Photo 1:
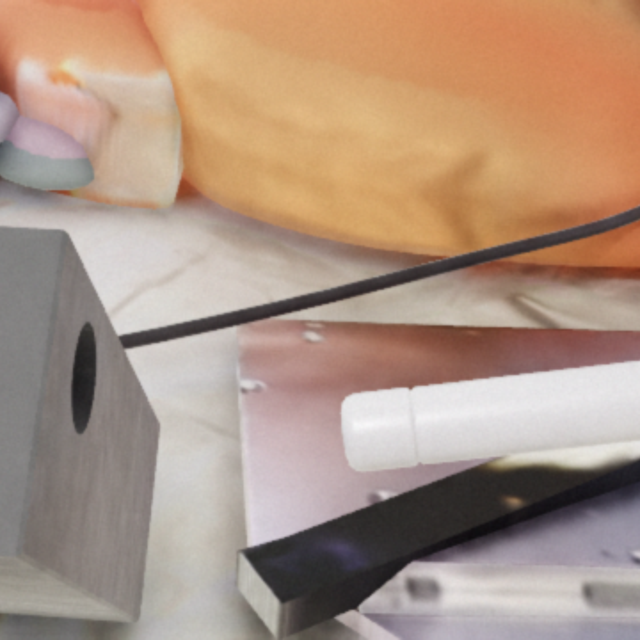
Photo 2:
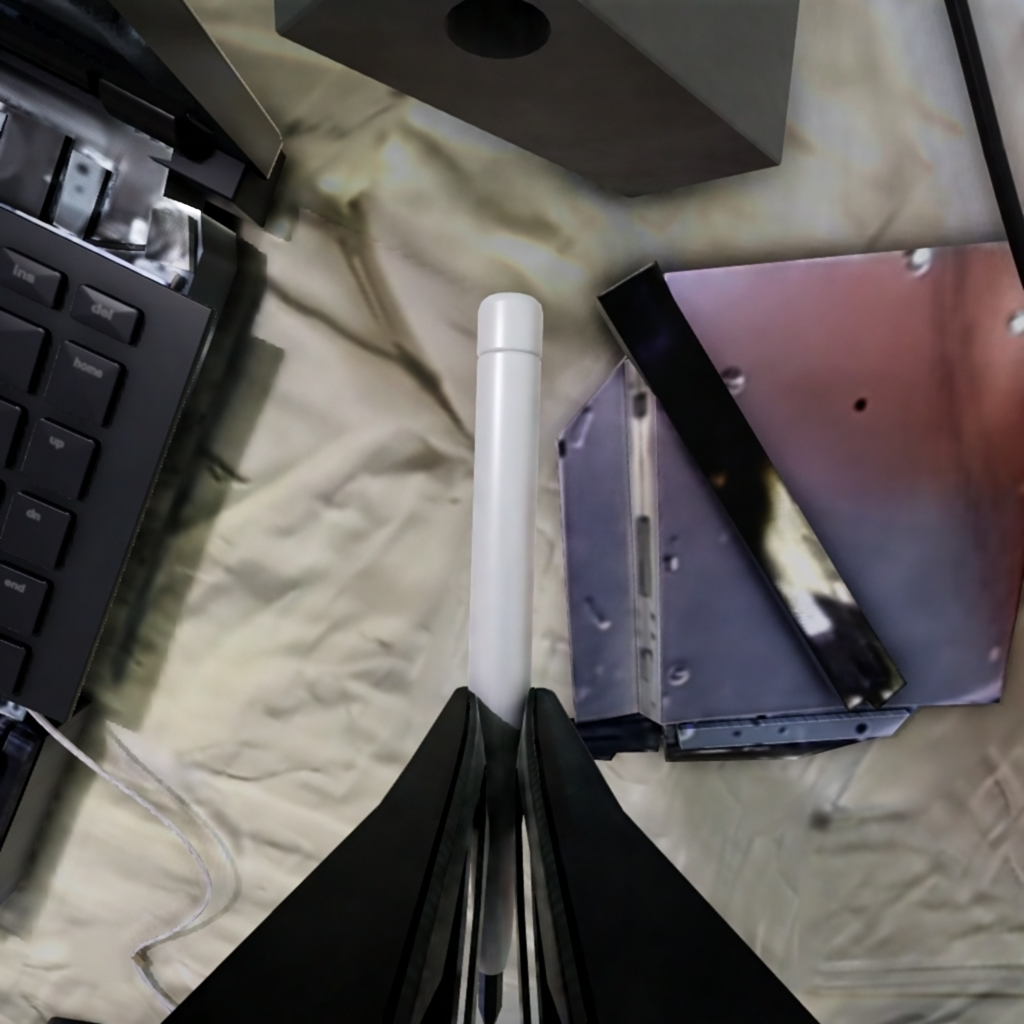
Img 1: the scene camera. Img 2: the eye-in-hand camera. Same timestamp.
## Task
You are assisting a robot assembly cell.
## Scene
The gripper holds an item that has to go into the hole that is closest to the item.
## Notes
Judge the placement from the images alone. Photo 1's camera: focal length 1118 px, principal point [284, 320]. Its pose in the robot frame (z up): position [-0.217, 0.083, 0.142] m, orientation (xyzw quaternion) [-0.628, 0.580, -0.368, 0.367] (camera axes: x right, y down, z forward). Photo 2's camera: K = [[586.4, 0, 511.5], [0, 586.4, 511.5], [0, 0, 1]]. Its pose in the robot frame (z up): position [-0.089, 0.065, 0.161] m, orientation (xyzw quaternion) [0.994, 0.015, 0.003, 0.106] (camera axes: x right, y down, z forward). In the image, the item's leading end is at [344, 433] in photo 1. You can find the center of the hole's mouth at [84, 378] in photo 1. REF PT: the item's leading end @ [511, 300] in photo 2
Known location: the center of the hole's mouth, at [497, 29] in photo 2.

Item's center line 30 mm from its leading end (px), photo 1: [570, 408]
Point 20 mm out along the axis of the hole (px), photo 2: [494, 187]
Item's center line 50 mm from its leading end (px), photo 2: [501, 605]
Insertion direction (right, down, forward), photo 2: [0.03, -0.98, -0.21]
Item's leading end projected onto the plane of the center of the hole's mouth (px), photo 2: [517, 61]
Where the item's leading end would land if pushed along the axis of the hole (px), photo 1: [91, 417]

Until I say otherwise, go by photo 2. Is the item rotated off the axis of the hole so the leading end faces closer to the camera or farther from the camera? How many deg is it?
Farther, 12°

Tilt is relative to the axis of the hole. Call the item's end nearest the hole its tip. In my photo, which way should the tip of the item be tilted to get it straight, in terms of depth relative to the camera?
Toward the camera

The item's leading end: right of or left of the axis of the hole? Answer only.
Right

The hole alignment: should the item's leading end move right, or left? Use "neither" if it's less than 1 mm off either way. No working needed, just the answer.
Left

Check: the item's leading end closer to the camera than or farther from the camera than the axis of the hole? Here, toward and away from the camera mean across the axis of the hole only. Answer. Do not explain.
Farther

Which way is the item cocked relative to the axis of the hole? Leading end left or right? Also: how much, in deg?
0°

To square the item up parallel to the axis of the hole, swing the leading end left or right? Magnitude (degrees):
0°
